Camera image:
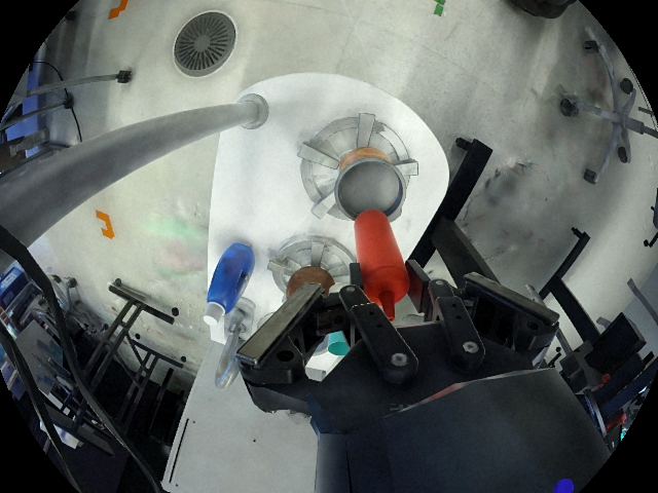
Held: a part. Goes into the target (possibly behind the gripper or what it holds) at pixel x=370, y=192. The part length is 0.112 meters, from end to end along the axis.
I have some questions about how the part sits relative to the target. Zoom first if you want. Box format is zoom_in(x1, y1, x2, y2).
zoom_in(240, 110, 470, 340)
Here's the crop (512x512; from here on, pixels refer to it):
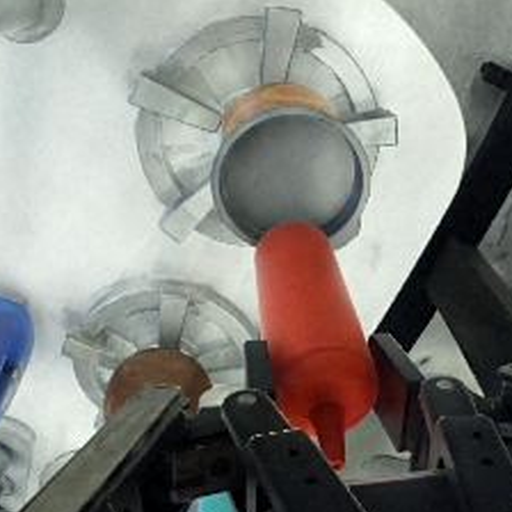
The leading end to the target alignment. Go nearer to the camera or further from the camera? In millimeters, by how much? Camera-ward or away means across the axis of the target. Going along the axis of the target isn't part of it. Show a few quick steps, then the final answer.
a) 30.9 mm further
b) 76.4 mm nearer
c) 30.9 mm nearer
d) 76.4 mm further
Leading end at [293, 256], target at [291, 184]
Gap along the axis ≈ 3.7 mm
Pushed straight in, it lands at [292, 252]
Its miss has a component of 66.5 px further from the camera
Scale that way ≈ 2.15 px/mm
Offset = 66.5 / 2.15 = 30.9 mm
Final answer: c
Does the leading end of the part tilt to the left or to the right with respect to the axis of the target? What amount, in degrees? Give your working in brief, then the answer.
Leading end at [293, 256]
50 mm back along its center line: [309, 326]
If it were straight, that would be at [308, 325]
The difference has a component of 0.8 px to the right
At about 2.85 px/mm, that's 0.8 / 2.85 = 0.3 mm
Its tail end leans asin(0.3 / 50) = 0° that way
Final answer: 0 degrees
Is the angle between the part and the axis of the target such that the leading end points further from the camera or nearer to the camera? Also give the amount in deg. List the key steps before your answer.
If it were straight, the part would be seen about 30° from end-on
It's seen about 30° from end-on
Its tail end leans 30 - 30 = 0°
Final answer: 0 degrees
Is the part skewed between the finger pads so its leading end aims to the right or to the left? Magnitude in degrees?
right, 1 degree
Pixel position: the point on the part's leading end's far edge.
[301, 289]
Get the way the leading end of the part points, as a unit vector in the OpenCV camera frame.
[0.04, -0.56, 0.83]
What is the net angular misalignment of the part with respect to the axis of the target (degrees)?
1 degree
